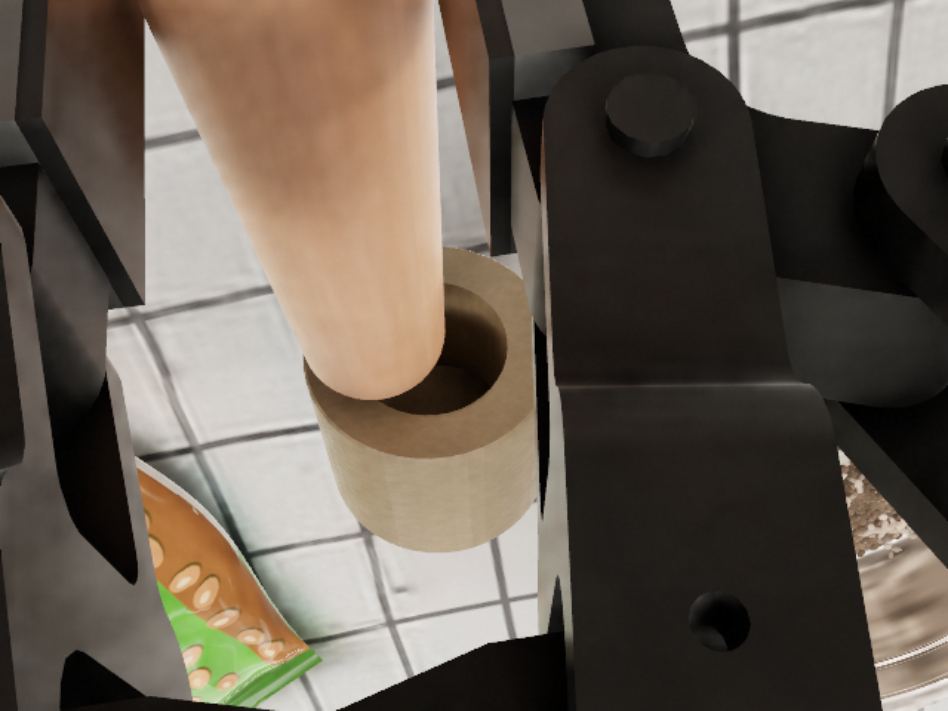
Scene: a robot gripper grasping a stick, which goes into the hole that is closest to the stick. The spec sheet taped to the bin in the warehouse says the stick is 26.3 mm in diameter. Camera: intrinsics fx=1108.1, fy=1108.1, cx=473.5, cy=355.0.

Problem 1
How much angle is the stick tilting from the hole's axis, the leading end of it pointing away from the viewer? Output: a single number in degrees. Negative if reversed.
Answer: 15

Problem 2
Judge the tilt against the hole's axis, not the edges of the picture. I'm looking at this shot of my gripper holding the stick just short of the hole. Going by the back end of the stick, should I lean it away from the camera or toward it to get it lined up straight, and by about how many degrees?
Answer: Away from the camera, 15°
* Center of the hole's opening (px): (429, 346)
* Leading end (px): (373, 333)
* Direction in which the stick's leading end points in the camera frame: [-0.01, 0.28, 0.96]
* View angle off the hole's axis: 32 deg
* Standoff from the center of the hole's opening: 5 mm
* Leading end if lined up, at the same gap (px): (427, 330)
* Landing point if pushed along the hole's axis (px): (376, 348)
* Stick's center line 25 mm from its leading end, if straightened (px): (358, 252)
